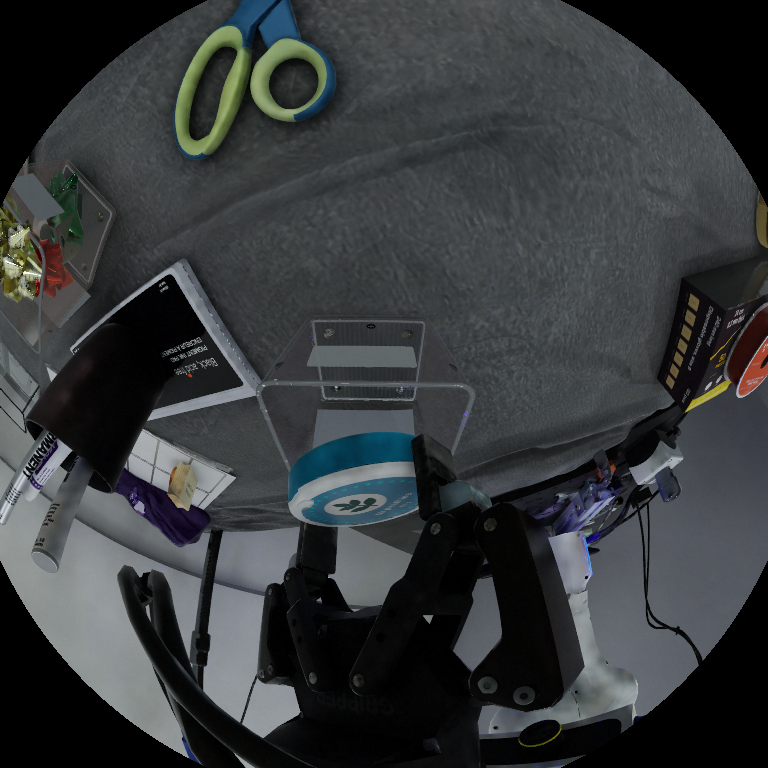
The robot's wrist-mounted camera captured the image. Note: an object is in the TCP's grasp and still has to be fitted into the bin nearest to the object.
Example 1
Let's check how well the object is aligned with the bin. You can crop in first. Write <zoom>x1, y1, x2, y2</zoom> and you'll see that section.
<zoom>170, 250, 530, 610</zoom>
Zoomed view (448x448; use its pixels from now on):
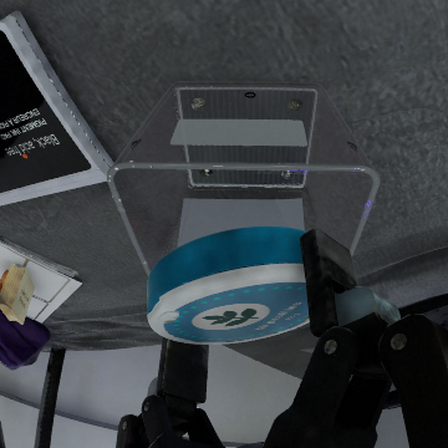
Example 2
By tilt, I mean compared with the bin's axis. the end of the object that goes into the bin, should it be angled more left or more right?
right
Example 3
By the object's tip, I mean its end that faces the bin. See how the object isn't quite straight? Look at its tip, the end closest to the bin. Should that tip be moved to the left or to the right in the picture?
Right
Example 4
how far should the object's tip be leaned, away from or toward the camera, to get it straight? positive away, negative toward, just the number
+4°
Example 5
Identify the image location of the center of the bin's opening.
[243, 249]
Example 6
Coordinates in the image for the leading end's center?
[240, 272]
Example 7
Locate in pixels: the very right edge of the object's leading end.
[325, 258]
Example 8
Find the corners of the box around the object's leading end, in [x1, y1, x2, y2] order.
[149, 222, 326, 305]
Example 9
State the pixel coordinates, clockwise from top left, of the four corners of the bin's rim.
[106, 168], [379, 171], [332, 295], [158, 293]
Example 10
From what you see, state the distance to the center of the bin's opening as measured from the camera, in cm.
15.9 cm
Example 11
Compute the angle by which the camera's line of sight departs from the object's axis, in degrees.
65 degrees
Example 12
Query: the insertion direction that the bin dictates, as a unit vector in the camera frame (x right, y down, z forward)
[-0.01, -0.69, 0.72]
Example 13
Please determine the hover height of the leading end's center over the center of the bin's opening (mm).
12.1 mm
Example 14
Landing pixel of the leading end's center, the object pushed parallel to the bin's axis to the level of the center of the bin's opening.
[241, 248]
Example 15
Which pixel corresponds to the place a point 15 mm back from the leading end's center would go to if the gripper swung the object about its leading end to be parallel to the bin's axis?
[239, 305]
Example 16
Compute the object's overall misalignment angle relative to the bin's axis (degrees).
12 degrees
